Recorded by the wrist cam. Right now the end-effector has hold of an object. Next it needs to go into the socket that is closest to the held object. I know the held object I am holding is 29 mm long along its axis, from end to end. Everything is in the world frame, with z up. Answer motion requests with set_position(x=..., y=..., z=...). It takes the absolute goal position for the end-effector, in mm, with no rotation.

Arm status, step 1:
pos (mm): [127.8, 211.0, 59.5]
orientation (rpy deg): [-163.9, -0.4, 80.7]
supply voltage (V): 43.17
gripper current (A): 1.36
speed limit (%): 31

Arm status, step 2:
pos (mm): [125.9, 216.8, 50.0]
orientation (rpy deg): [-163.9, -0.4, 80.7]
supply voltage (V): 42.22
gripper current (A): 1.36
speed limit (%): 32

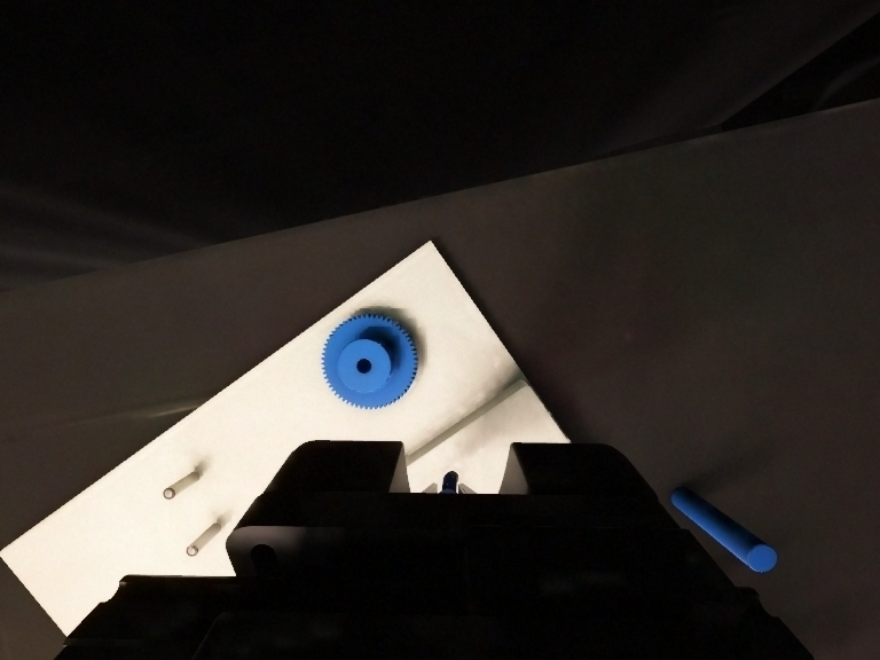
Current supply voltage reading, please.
42.22 V
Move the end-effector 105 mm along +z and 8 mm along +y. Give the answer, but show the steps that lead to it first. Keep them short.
Now at [125.9, 216.8, 50.0]
Move by [0.0, 8.0, 105.0]
x: 125.9 + 0.0 = 125.9
y: 216.8 + 8.0 = 224.8
z: 50.0 + 105.0 = 155.0
So: set_position(x=125.9, y=224.8, z=155.0)
